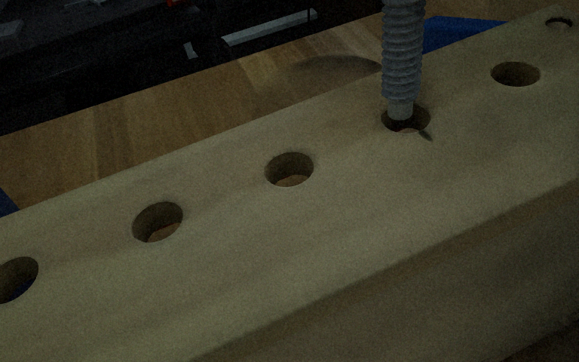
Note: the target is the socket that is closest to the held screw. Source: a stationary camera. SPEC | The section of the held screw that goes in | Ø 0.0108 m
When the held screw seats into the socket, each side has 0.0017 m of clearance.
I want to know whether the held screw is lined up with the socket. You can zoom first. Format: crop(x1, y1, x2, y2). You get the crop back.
crop(310, 0, 490, 180)
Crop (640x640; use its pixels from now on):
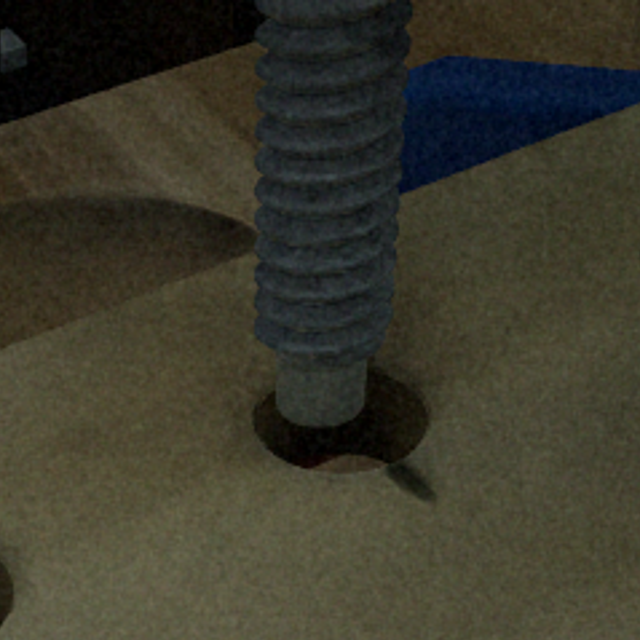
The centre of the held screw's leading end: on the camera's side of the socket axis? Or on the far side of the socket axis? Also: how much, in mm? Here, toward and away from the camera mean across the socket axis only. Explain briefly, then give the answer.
Lower end at (319, 406), socket at (341, 416)
Gap along the axis ≈ 2.6 mm
Pushed straight in, it lands at (318, 430)
Its miss has a component of 14.0 px towards the camera
Scale that way ≈ 7.36 px/mm
Offset = 14.0 / 7.36 = 1.9 mm
=> 1.9 mm to the camera's side
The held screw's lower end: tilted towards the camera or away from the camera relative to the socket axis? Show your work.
If it were straight, the held screw would be seen about 51° from end-on
It's seen about 57° from end-on
Its tail end leans 57 - 51 = 6° away from the camera, so its lower end points towards the camera
=> Towards
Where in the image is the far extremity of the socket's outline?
(342, 365)
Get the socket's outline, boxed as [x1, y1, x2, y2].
[257, 365, 427, 471]
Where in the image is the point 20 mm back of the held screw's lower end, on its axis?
(327, 186)
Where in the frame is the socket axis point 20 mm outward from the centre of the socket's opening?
(350, 215)
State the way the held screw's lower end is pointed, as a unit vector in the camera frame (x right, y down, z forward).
[0.13, 0.75, 0.64]
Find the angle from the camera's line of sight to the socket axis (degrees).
51
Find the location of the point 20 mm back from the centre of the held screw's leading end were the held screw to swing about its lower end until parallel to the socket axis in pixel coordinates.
(326, 199)
